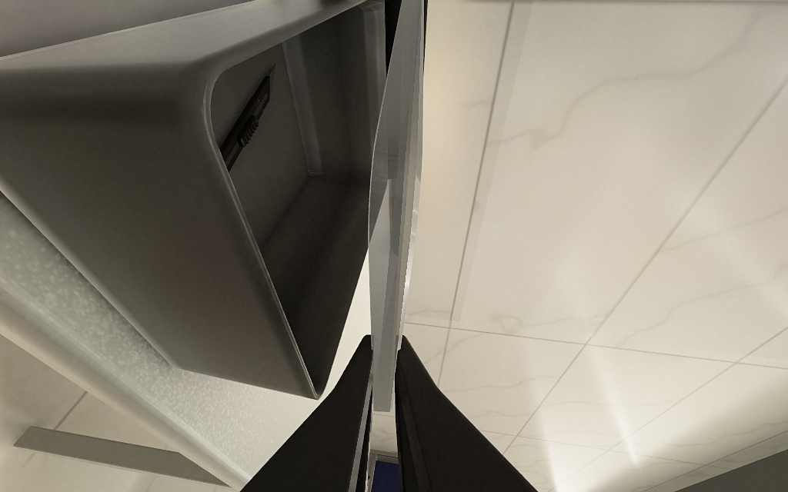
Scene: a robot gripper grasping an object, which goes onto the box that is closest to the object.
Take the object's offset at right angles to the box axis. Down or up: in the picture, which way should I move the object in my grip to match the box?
up
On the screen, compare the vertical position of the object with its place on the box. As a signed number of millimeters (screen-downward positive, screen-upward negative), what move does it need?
-1.6 mm
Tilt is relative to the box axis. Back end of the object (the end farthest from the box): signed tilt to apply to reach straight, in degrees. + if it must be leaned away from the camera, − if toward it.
-6°
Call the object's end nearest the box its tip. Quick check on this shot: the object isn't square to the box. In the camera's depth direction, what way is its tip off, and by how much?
Toward the camera, 6°
